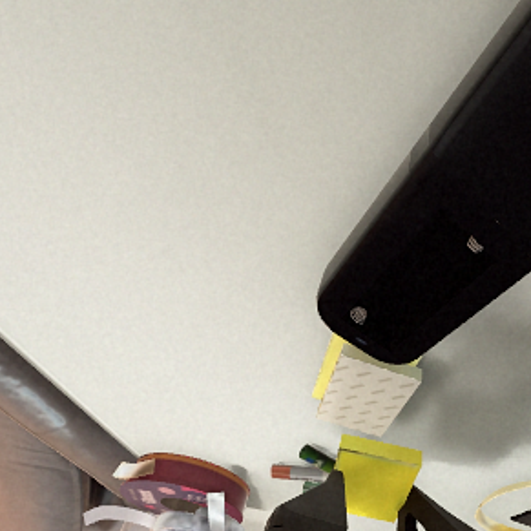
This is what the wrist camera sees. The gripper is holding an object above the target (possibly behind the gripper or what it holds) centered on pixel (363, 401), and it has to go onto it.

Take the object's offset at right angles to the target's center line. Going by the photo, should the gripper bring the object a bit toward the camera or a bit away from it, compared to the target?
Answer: A bit toward the camera, 21.1 mm.
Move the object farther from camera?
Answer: No
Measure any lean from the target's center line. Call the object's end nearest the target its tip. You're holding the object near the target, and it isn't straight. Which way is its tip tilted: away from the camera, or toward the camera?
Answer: away
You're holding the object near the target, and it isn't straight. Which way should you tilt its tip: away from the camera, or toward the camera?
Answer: toward
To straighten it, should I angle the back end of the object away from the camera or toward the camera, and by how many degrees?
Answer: Away from the camera, 11 degrees
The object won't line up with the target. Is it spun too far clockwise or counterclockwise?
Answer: It's spun 9° too far counterclockwise.
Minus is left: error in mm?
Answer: 8.6 mm
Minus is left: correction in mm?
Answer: -8.6 mm
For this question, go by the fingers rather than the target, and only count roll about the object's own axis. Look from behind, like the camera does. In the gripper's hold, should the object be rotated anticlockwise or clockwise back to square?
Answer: It should be rotated clockwise by 9 degrees.
